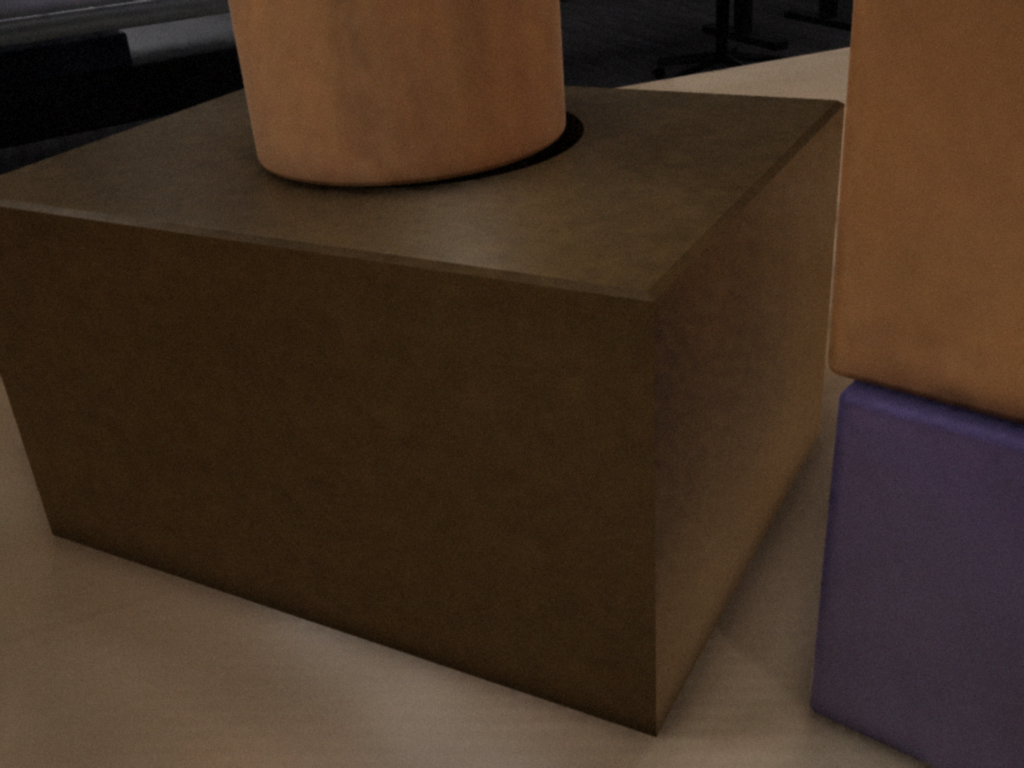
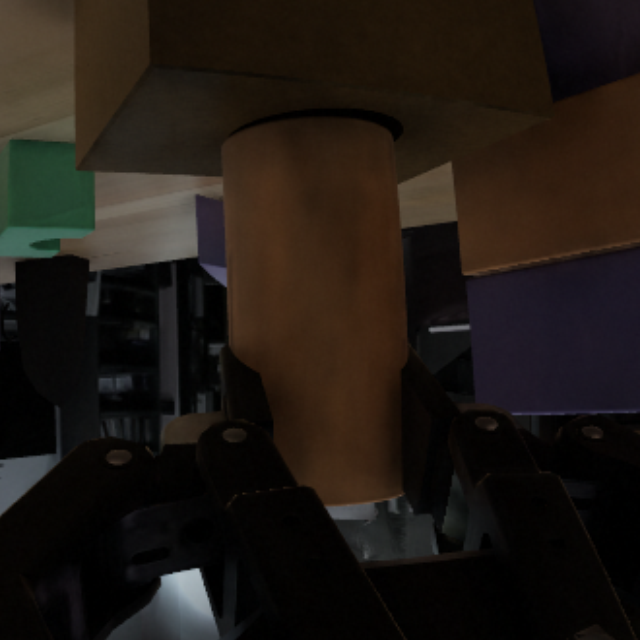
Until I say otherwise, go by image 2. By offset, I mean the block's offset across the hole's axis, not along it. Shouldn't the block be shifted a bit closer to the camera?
Yes
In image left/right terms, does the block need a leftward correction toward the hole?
No
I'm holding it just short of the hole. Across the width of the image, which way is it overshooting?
To the left.
